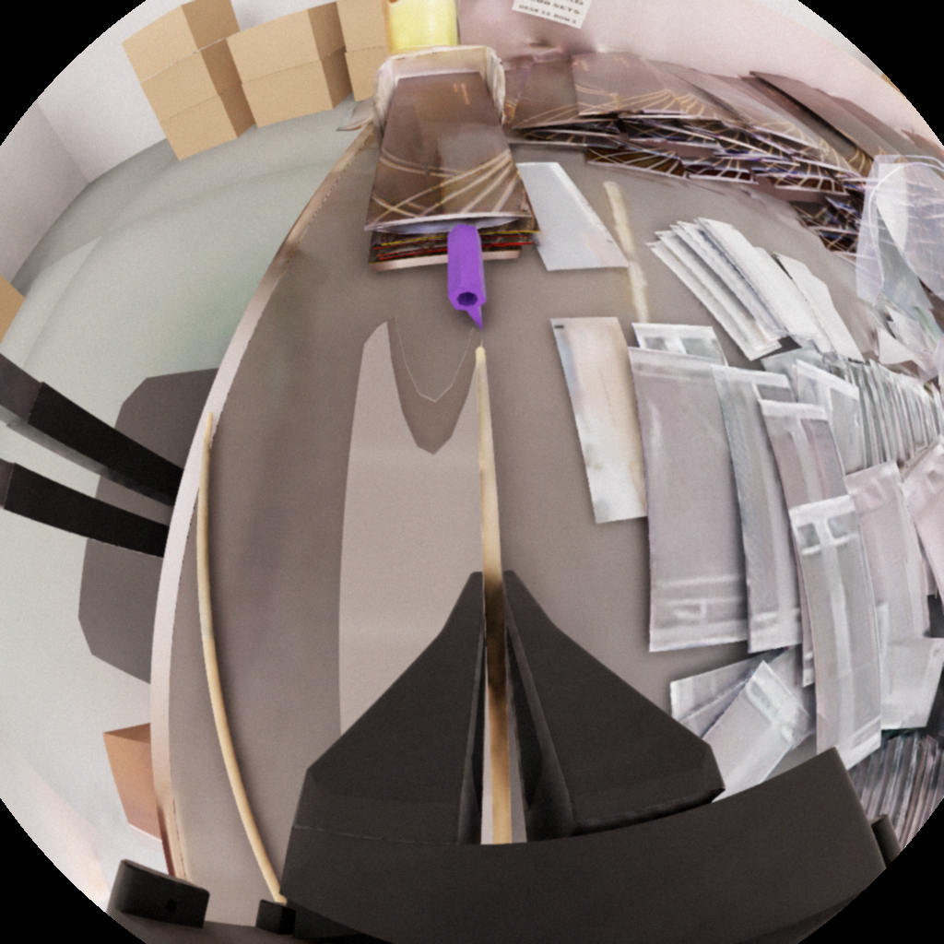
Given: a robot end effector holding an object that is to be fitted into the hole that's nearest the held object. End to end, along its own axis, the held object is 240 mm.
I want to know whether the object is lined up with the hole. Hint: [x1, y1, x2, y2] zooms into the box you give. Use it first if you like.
[370, 270, 550, 450]
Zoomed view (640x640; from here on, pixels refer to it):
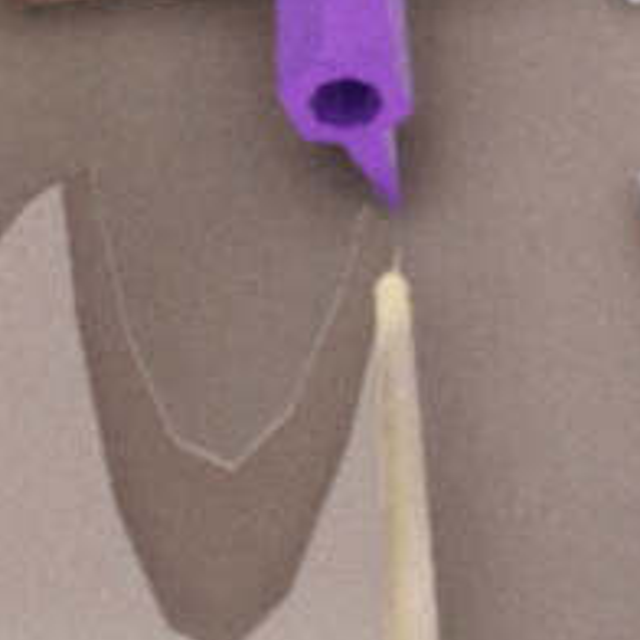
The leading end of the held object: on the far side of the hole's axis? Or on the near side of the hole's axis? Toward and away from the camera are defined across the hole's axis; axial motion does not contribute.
Far side
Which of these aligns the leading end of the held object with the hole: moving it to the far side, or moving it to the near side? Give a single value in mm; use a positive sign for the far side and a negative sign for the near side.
-2
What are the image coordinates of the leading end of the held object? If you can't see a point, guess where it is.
x=391, y=278
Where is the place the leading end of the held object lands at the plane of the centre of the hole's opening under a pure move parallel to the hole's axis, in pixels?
x=380, y=111
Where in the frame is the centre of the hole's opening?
x=346, y=103
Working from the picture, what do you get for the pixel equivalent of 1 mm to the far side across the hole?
5.9
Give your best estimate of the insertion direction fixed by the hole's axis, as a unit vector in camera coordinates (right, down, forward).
[-0.04, -0.94, 0.33]
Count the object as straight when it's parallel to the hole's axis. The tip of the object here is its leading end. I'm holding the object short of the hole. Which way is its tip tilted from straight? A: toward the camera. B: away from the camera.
B
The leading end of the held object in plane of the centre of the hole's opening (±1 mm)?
No
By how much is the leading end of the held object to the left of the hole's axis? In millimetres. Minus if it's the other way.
-4
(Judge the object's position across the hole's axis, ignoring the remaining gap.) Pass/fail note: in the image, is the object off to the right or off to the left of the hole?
Off to the right
